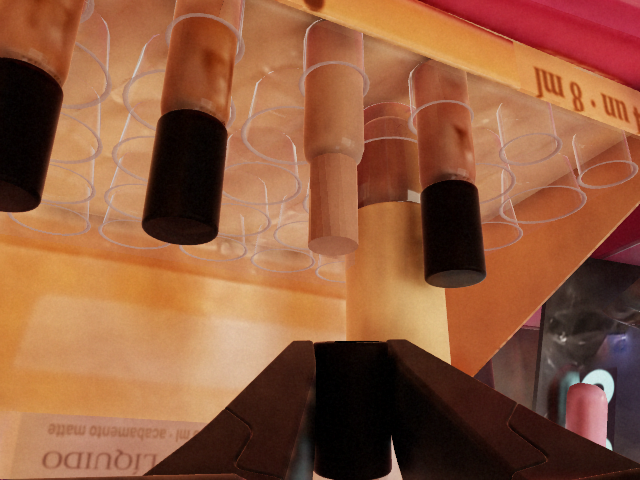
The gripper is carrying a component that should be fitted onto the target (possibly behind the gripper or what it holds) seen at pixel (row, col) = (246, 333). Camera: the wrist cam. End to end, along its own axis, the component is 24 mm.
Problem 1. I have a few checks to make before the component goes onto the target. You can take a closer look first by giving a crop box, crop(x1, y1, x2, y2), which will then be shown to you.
crop(160, 90, 550, 480)
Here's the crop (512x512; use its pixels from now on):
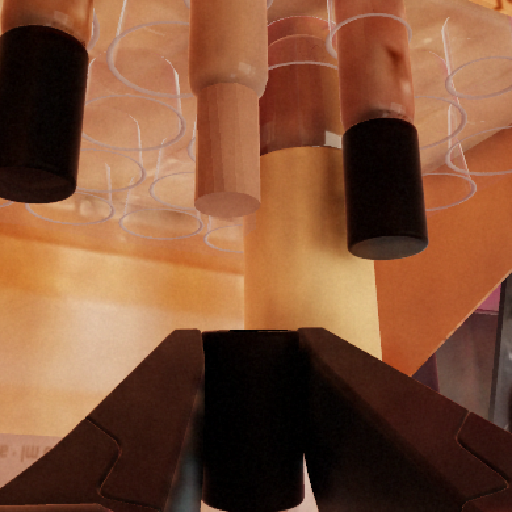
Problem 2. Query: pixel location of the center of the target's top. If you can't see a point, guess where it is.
[227, 205]
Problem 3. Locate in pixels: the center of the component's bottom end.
[250, 330]
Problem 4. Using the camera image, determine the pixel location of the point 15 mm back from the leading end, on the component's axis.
[252, 436]
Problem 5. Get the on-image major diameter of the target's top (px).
66
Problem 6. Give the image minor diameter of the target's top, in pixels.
26
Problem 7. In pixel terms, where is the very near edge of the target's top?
[226, 191]
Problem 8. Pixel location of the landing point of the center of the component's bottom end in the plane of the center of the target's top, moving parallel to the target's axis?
[248, 194]
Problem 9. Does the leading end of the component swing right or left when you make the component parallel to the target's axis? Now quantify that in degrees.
1 deg right
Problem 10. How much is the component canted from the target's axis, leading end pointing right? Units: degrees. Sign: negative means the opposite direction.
-1
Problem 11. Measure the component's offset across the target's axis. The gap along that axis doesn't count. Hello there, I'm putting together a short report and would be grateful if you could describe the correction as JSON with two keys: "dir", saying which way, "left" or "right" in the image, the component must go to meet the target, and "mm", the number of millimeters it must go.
{"dir": "left", "mm": 3.5}
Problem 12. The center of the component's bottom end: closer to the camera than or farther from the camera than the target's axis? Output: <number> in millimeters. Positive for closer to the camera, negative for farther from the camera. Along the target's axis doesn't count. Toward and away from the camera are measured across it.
4.4
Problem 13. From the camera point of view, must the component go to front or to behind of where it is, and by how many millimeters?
To behind, 4.4 mm
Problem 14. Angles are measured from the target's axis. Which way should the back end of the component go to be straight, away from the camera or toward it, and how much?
Toward the camera, 15 degrees.
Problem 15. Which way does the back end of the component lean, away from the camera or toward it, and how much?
Away from the camera, 15 degrees.
